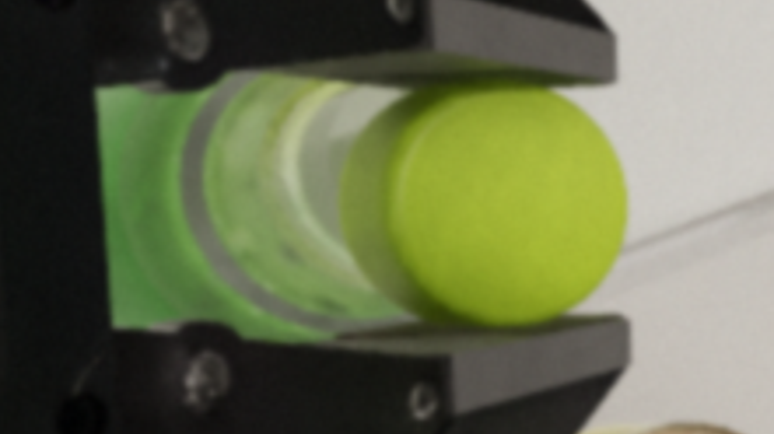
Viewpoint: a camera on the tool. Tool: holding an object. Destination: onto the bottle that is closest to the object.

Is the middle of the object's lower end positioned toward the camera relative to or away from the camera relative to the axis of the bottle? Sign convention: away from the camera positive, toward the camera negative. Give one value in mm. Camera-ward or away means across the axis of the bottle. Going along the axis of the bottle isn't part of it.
-3.6
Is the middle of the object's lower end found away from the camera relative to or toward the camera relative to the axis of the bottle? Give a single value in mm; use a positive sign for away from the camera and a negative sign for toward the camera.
-3.6
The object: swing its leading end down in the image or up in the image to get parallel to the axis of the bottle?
Down
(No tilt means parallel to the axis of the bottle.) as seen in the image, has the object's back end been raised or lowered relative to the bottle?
it's been lowered.
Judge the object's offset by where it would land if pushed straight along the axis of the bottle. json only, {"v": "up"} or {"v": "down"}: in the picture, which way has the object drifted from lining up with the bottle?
{"v": "down"}
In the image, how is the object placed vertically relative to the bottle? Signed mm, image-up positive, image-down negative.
-6.4 mm
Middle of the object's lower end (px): (470, 205)
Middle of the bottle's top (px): (437, 161)
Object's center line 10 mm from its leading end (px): (510, 203)
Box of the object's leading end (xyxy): [337, 83, 585, 326]
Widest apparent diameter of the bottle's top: 212 px
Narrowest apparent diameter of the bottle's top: 189 px
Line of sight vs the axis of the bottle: 23°
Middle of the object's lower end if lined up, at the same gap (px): (479, 148)
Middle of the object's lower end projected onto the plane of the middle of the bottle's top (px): (428, 216)
